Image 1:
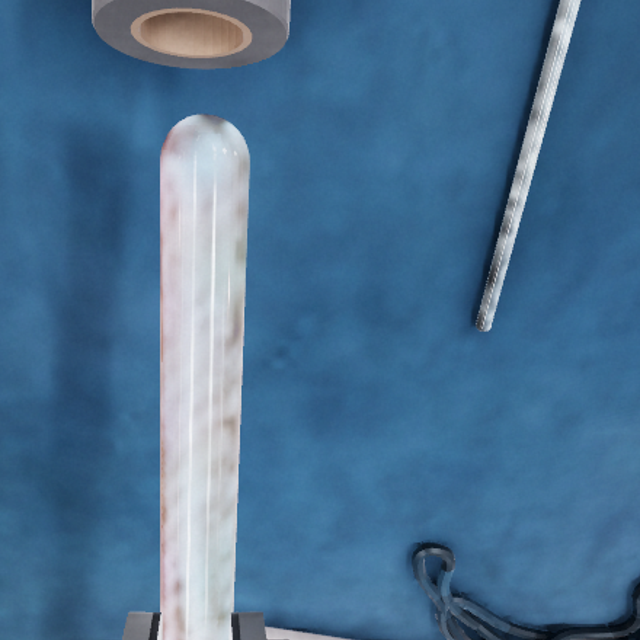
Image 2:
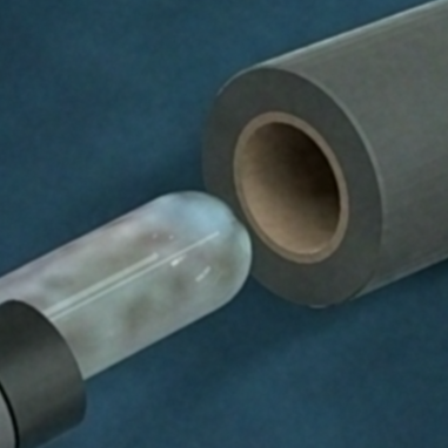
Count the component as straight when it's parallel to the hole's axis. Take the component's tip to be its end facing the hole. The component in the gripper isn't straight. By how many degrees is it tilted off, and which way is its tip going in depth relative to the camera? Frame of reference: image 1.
9°, tip toward the camera
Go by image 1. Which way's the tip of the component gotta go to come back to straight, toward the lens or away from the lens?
Away
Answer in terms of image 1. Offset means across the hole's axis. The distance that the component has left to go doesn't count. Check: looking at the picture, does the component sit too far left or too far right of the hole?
Too far right
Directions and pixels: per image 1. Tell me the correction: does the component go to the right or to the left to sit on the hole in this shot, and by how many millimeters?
To the left, 2.5 millimeters
